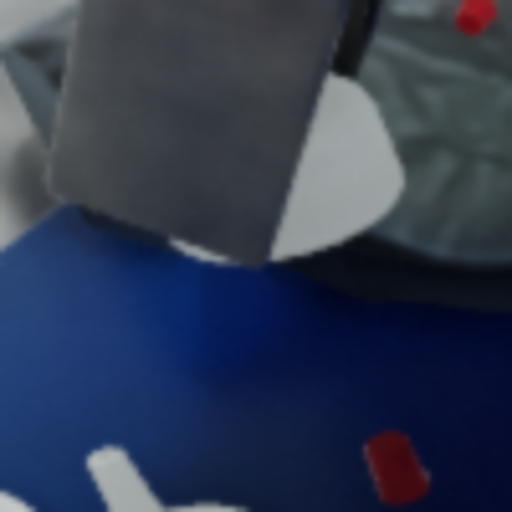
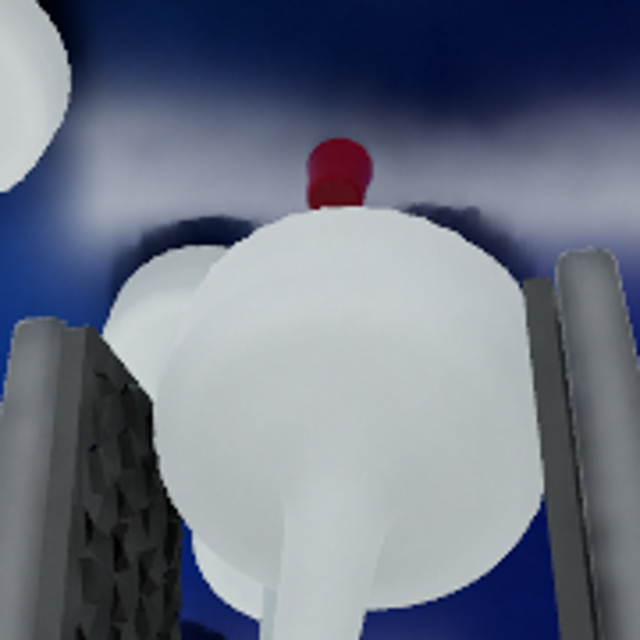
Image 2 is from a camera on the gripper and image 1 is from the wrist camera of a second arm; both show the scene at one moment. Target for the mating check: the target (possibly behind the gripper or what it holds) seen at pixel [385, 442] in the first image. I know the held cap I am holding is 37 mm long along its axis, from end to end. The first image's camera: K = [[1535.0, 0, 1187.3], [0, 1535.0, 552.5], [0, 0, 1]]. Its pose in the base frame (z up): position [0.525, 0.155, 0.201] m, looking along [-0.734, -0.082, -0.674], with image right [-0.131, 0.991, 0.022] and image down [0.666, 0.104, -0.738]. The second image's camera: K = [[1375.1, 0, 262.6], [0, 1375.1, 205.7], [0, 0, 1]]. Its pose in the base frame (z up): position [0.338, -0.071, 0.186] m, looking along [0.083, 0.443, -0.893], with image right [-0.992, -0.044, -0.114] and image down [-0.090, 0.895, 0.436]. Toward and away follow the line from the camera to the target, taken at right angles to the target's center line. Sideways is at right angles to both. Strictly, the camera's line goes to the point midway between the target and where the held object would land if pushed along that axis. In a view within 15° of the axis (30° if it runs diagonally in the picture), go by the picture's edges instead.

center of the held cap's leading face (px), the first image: (287, 201)
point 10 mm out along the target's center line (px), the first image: (364, 393)
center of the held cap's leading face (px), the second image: (360, 371)
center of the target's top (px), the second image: (334, 202)
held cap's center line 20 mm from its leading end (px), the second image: (337, 507)
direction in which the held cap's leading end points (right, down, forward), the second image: [0.15, -0.41, 0.90]
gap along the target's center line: 41.6 mm
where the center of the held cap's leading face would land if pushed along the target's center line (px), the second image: (378, 178)
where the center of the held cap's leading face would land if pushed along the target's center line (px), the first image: (380, 422)
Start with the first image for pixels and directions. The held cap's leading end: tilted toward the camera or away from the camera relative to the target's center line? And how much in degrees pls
1° away
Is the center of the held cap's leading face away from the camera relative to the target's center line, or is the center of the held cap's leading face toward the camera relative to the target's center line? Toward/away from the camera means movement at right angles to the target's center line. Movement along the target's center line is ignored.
away
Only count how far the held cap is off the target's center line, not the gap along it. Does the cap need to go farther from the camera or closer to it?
Closer to the camera, by 6.1 mm.
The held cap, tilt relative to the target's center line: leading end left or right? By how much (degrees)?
2° right
